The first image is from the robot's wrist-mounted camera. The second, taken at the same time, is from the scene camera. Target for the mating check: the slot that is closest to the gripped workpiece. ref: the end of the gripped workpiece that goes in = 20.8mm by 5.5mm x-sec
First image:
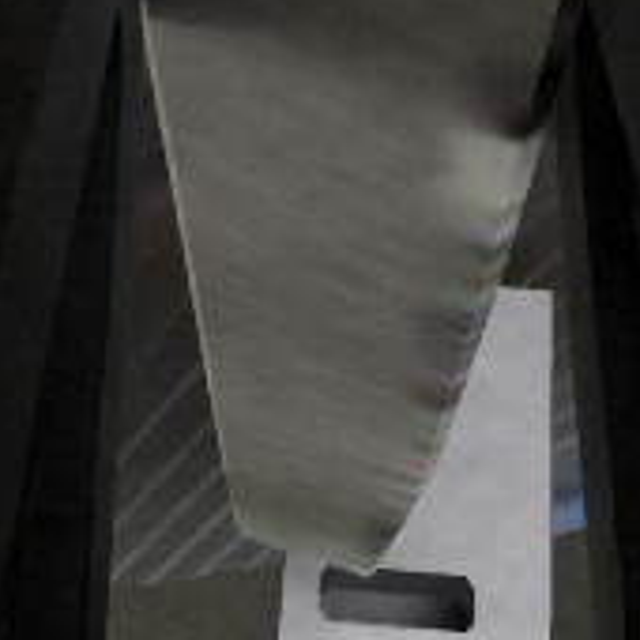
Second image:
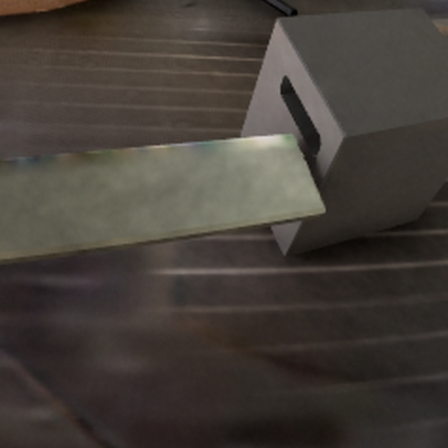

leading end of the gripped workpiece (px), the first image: (307, 537)
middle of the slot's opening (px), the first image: (396, 597)
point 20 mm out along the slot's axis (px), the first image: (400, 574)
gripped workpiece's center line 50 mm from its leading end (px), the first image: (308, 494)
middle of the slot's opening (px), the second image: (299, 114)
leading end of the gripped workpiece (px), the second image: (310, 175)
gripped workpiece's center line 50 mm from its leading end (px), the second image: (95, 206)
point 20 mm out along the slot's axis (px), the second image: (220, 127)
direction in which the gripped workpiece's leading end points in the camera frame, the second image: [0.85, -0.09, 0.52]
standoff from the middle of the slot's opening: 1.4 mm
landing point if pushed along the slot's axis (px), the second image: (315, 174)
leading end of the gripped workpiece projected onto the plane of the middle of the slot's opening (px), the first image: (307, 538)
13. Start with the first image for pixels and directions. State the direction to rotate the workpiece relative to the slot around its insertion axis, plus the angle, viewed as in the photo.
counterclockwise, 11°
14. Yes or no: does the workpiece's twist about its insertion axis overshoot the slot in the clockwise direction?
Yes
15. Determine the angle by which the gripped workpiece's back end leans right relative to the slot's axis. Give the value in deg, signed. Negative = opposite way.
+1
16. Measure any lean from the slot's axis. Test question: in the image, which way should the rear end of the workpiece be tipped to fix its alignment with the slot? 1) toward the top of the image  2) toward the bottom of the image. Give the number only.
1
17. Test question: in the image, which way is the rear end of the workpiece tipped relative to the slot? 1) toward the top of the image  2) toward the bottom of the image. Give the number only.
2
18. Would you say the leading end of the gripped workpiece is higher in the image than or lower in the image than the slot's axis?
higher
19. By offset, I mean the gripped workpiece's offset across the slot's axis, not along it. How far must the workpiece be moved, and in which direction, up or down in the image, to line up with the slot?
7.0 mm down
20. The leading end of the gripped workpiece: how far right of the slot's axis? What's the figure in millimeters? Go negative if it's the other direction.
-12.6
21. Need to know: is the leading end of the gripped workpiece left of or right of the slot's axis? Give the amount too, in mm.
left, 12.6 mm
